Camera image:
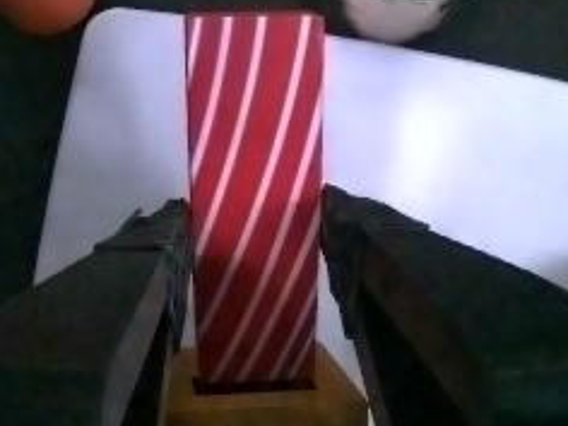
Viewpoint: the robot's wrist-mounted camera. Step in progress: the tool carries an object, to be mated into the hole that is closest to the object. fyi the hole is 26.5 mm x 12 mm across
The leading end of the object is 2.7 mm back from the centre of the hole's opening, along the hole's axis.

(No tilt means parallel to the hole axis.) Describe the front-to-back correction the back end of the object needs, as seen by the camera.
Leaning away from the camera

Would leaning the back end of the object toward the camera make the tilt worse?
Yes

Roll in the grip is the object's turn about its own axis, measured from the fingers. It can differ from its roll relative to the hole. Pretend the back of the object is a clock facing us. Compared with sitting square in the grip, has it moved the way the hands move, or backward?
It has moved backward, 4.2°.

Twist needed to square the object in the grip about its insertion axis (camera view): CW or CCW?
CW
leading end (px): [254, 370]
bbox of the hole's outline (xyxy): [191, 370, 318, 396]
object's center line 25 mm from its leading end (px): [254, 266]
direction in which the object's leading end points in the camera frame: [0.01, 0.90, 0.43]
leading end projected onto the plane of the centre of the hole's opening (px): [254, 381]
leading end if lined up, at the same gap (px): [253, 371]
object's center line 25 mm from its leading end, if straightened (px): [254, 258]
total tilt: 13.0°
